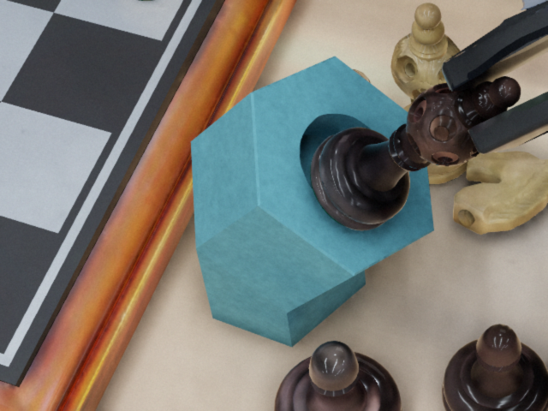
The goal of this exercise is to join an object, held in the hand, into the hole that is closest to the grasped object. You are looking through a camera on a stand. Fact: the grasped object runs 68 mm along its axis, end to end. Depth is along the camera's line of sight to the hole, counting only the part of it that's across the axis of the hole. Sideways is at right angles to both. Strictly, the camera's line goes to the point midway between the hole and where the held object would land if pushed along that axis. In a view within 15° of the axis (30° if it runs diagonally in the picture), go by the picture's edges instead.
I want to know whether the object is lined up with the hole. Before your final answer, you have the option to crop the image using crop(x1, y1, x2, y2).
crop(218, 0, 548, 330)
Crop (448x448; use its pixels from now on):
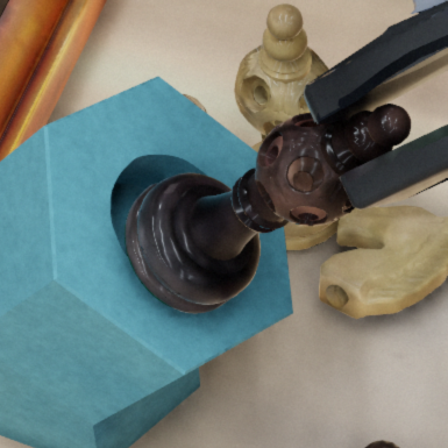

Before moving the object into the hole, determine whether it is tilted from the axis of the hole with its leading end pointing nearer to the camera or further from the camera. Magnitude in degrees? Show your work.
If it were straight, the object would be seen about 39° from end-on
It's seen about 41° from end-on
Its back end leans 41 - 39 = 2° further from the camera, so its leading end points nearer to the camera
Answer: 2 degrees nearer

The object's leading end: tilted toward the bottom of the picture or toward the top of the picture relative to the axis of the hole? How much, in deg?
1 degree up

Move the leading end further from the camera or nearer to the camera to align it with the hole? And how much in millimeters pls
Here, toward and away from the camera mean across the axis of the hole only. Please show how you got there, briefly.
Leading end at (181, 248), hole at (172, 220)
Gap along the axis ≈ 2.4 mm
Pushed straight in, it lands at (174, 252)
Its miss has a component of 16.0 px nearer to the camera
Scale that way ≈ 3.82 px/mm
Offset = 16.0 / 3.82 = 4.2 mm
Answer: 4.2 mm further
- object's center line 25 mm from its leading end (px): (254, 203)
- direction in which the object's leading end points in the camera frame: [-0.52, 0.33, 0.79]
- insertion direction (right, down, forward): [-0.49, 0.33, 0.80]
